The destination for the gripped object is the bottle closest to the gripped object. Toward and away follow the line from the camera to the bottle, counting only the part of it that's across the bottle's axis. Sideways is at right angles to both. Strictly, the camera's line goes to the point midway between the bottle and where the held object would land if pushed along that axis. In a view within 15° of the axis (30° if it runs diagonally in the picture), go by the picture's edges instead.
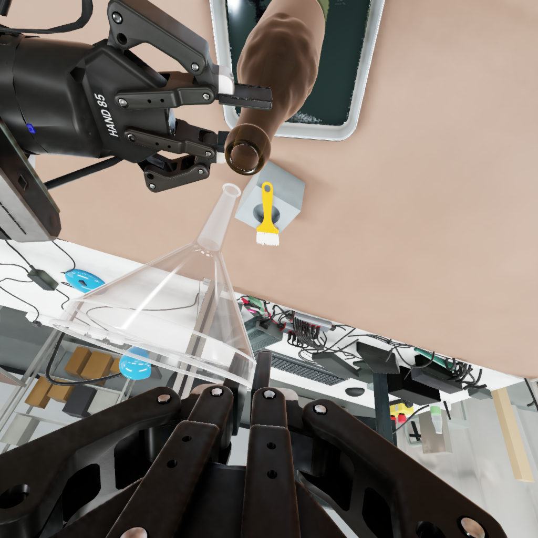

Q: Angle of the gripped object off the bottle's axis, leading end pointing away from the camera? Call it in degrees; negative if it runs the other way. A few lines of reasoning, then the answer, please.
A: Leading end at (232, 189)
50 mm back along its center line: (203, 254)
If it were straight, that would be at (210, 246)
The difference has a component of 11.6 px farther from the camera
At about 1.07 px/mm, that's 11.6 / 1.07 = 10.8 mm
Its tail end leans asin(10.8 / 50) = 12° that way, so its leading end points closer to the camera
Answer: -12
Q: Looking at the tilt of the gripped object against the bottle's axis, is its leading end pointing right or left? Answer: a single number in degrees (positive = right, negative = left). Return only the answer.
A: +2
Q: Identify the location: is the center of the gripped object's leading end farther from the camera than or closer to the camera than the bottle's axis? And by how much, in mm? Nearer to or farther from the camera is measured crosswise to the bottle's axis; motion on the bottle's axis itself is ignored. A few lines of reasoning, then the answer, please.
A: Leading end at (232, 189), bottle at (244, 158)
Gap along the axis ≈ 31.3 mm
Pushed straight in, it lands at (242, 161)
Its miss has a component of 3.6 px farther from the camera
Scale that way ≈ 1.21 px/mm
Offset = 3.6 / 1.21 = 3.0 mm
Answer: 3.0 mm farther
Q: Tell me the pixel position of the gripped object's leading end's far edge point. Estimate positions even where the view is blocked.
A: (230, 194)
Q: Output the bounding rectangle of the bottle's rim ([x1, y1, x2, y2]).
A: [230, 145, 258, 171]
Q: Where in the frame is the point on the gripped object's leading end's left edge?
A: (223, 185)
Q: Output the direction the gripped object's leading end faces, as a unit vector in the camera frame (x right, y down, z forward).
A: [0.27, -0.86, 0.42]
